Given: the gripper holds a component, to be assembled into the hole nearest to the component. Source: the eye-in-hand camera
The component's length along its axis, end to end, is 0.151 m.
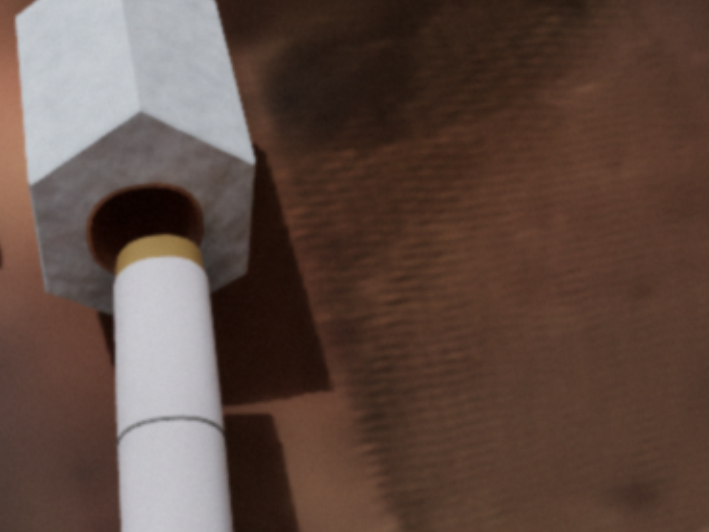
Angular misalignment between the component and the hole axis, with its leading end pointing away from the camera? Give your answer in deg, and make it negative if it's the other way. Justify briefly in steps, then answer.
Leading end at (159, 262)
50 mm back along its center line: (176, 527)
If it were straight, that would be at (199, 506)
The difference has a component of 18.7 px farther from the camera
At about 4.24 px/mm, that's 18.7 / 4.24 = 4.4 mm
Its back end leans asin(4.4 / 50) = 5° that way, so its leading end points closer to the camera
So: -5
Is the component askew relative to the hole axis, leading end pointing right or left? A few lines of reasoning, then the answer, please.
Leading end at (159, 262)
50 mm back along its center line: (176, 527)
If it were straight, that would be at (199, 506)
The difference has a component of 26.5 px left
At about 7.03 px/mm, that's 26.5 / 7.03 = 3.8 mm
Its back end leans asin(3.8 / 50) = 4° that way, so its leading end points right
So: Right
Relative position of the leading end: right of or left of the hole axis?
Right
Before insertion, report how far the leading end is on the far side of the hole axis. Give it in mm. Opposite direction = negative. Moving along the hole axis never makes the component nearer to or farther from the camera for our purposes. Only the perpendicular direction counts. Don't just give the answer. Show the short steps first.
Leading end at (159, 262), hole at (145, 232)
Gap along the axis ≈ 1.9 mm
Pushed straight in, it lands at (158, 254)
Its miss has a component of 24.7 px farther from the camera
Scale that way ≈ 5.3 px/mm
Offset = 24.7 / 5.3 = 4.7 mm
So: 4.7
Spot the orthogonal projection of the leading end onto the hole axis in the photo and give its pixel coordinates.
(146, 240)
